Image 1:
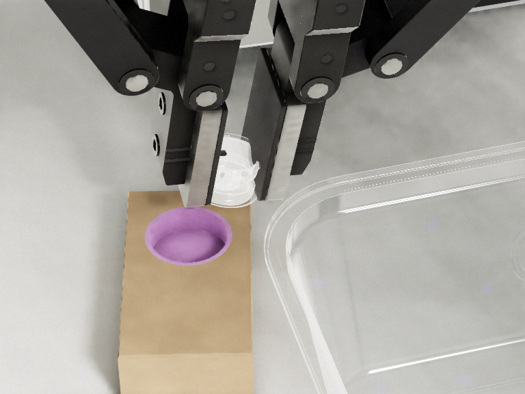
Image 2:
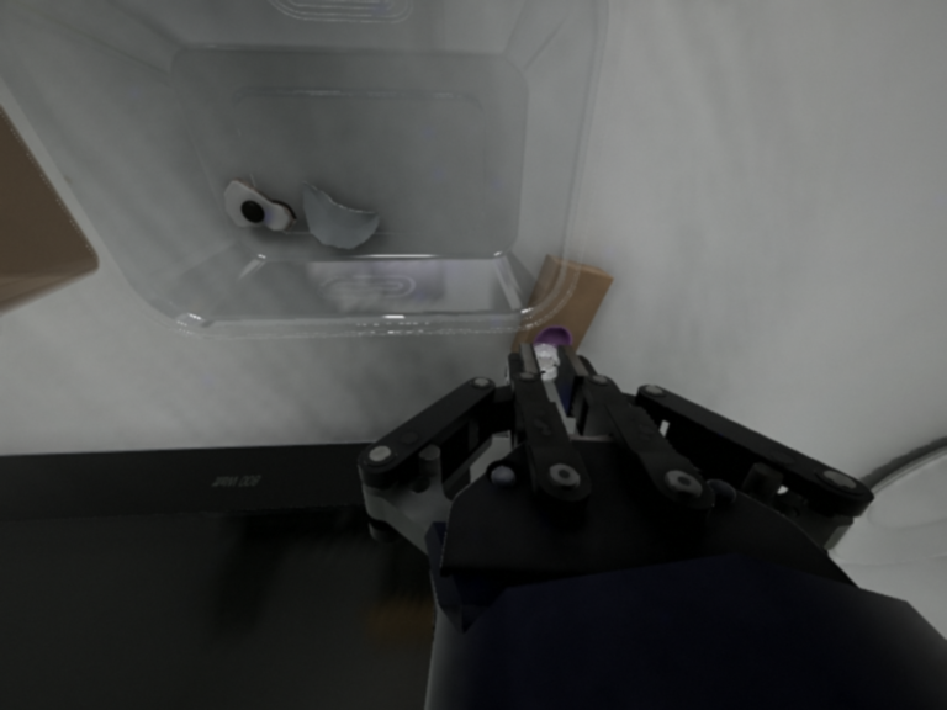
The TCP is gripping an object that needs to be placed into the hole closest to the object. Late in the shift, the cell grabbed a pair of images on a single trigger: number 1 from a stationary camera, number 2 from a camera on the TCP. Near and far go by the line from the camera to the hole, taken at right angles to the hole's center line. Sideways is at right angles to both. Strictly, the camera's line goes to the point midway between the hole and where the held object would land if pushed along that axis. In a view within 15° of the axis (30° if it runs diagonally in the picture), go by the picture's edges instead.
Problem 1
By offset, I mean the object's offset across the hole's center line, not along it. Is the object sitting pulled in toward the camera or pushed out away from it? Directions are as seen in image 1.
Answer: Pushed out away from the camera, 0.7 mm.

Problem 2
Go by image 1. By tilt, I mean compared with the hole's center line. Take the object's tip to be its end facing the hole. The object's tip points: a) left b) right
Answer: a

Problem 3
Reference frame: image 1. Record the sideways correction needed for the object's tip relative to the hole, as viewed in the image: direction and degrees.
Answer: Right, 11°

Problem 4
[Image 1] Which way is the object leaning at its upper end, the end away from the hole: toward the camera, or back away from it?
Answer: Back away from it

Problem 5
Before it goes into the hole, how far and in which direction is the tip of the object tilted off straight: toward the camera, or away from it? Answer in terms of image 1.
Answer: 6° toward the camera

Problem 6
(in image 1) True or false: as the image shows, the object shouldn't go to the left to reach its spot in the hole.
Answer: False
